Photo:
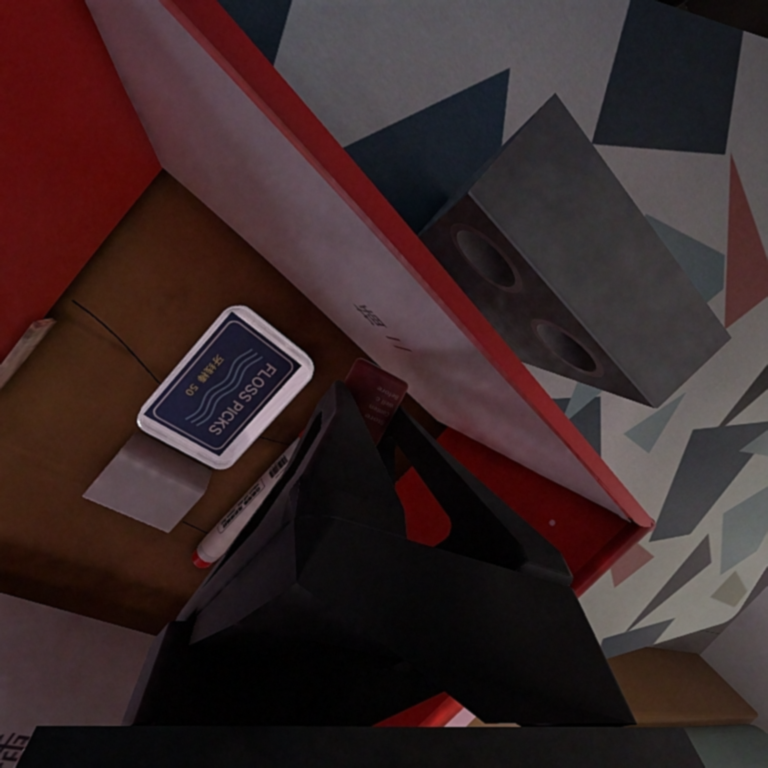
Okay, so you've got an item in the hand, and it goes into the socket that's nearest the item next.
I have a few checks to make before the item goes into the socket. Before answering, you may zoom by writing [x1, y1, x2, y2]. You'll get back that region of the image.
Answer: [310, 220, 570, 480]
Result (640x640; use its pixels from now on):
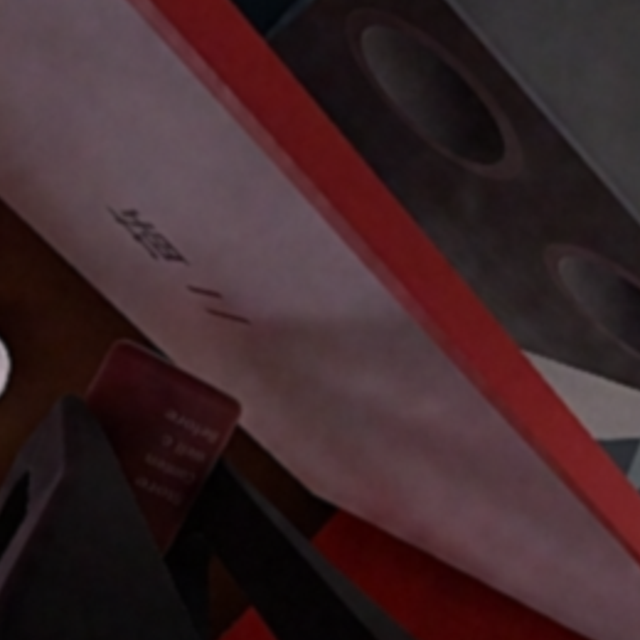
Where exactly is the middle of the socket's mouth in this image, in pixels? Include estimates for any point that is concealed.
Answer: (431, 98)
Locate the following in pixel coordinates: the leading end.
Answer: (183, 369)
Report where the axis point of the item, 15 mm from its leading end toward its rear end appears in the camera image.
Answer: (136, 454)
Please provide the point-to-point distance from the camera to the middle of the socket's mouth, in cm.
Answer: 13.4 cm
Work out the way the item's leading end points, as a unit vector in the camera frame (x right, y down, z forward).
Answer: [0.48, -0.88, -0.05]
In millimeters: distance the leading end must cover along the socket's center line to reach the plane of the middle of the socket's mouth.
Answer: 54 mm
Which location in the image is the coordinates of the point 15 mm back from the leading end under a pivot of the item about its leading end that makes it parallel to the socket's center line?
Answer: (118, 440)
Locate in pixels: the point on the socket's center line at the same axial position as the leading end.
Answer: (183, 369)
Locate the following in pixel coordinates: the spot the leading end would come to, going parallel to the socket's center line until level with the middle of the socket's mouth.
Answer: (430, 99)
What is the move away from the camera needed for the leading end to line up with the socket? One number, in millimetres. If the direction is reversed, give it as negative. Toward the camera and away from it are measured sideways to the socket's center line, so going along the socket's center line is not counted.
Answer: 0
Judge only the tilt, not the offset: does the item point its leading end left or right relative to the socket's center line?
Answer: left
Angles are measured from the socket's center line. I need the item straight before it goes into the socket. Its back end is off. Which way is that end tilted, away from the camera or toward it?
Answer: Toward the camera.
